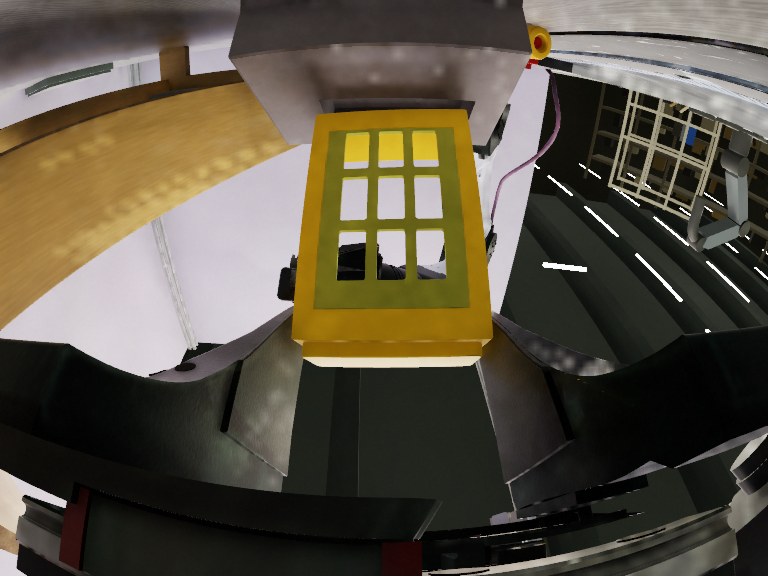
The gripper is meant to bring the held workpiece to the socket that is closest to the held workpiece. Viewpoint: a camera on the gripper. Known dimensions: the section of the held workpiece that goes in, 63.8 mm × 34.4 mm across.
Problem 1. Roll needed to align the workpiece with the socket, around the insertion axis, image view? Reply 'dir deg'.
cw 2
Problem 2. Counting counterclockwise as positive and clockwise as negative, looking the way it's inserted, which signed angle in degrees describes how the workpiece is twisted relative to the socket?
2°
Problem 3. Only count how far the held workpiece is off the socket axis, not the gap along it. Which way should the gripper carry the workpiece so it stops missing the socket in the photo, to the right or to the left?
It should carry it to the right.
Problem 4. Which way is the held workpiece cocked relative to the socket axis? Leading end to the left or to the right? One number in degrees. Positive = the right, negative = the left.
-1
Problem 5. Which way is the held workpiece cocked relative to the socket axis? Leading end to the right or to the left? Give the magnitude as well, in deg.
Left, 1°
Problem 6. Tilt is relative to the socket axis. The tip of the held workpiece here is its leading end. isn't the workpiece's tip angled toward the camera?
no
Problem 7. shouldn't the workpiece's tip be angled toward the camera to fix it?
yes
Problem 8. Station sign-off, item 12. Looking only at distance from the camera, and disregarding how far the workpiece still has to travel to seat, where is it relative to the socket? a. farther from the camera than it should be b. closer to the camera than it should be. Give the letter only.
b
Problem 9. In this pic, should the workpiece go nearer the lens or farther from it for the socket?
Farther
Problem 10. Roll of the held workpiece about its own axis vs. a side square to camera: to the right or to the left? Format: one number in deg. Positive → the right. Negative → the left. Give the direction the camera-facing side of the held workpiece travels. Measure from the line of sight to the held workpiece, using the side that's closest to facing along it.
-3
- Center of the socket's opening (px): (397, 118)
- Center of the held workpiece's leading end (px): (392, 135)
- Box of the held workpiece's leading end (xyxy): [314, 108, 466, 161]
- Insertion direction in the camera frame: [0.02, -1.00, 0.05]
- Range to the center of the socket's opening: 18.4 cm
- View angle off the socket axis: 61°
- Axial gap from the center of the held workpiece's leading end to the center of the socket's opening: 11.0 mm
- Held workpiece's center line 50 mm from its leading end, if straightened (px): (390, 243)
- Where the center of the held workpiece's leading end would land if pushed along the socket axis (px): (392, 114)
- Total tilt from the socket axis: 15°
